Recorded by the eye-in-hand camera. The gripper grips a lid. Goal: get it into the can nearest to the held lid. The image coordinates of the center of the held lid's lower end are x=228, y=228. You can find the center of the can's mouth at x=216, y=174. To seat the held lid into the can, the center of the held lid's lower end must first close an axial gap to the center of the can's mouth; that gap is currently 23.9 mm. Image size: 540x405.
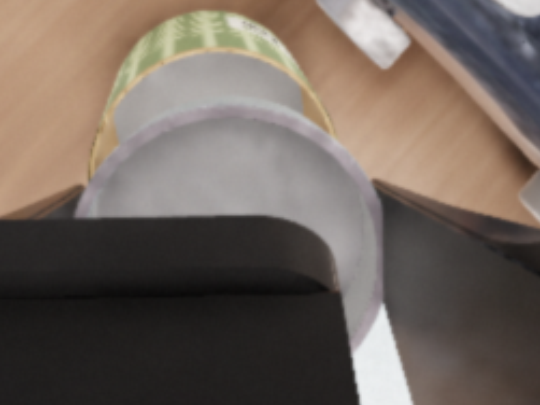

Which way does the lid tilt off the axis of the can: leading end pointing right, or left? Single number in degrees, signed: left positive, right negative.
-4.1
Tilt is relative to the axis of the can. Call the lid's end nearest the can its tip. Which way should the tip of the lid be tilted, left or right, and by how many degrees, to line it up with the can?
Left, 4.1 degrees
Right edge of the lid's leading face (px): x=365, y=208
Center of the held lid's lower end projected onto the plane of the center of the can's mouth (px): x=221, y=180
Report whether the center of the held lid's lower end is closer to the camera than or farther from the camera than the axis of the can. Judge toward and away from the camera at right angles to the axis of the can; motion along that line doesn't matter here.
Farther
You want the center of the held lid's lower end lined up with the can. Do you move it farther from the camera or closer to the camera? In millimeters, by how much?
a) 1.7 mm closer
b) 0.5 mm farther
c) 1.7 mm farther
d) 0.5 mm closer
a
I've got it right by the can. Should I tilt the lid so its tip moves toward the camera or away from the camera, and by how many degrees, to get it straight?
Tip away from the camera, 5.8°
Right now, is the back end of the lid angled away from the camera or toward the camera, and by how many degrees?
Away from the camera, 5.8 degrees
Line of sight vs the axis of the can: 22.6°
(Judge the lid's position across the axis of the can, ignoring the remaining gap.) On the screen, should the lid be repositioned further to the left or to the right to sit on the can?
It should be repositioned further to the left.
